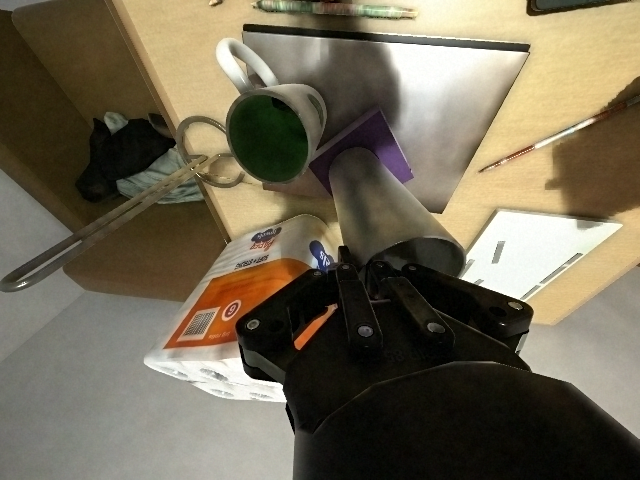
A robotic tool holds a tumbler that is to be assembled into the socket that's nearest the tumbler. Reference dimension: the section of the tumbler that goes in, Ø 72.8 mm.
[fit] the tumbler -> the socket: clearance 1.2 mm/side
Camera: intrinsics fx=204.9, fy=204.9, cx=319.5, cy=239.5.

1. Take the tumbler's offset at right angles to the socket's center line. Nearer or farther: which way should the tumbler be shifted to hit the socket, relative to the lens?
Farther
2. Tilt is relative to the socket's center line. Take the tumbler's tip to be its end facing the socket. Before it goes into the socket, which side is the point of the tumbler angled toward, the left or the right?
It's angled toward the left.
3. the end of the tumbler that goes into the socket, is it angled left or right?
left
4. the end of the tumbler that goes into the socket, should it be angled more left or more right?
right
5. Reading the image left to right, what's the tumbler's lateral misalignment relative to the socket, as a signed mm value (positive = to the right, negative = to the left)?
-2.8 mm
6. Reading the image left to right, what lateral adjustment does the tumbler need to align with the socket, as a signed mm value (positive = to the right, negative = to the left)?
+2.8 mm
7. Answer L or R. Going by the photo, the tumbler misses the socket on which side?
L
